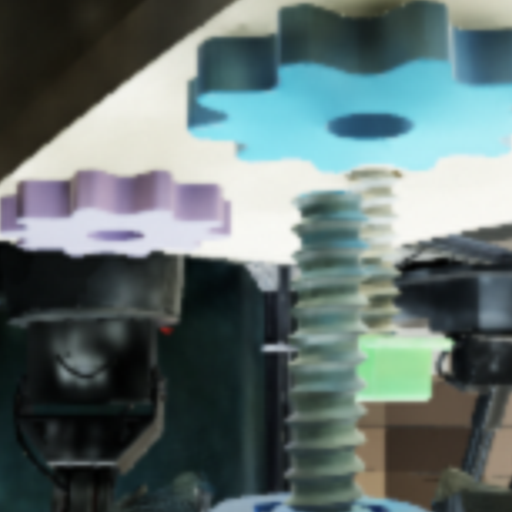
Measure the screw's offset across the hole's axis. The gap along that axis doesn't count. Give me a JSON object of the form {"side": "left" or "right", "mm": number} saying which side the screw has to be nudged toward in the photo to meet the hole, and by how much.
{"side": "right", "mm": 6}
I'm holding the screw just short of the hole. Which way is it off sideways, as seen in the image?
Left.
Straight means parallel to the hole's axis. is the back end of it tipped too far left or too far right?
left
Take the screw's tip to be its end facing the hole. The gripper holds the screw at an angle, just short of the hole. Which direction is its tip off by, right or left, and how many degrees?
Right, 2 degrees
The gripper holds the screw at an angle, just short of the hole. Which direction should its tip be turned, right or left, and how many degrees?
Left, 2 degrees
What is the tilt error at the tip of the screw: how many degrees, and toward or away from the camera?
5° toward the camera
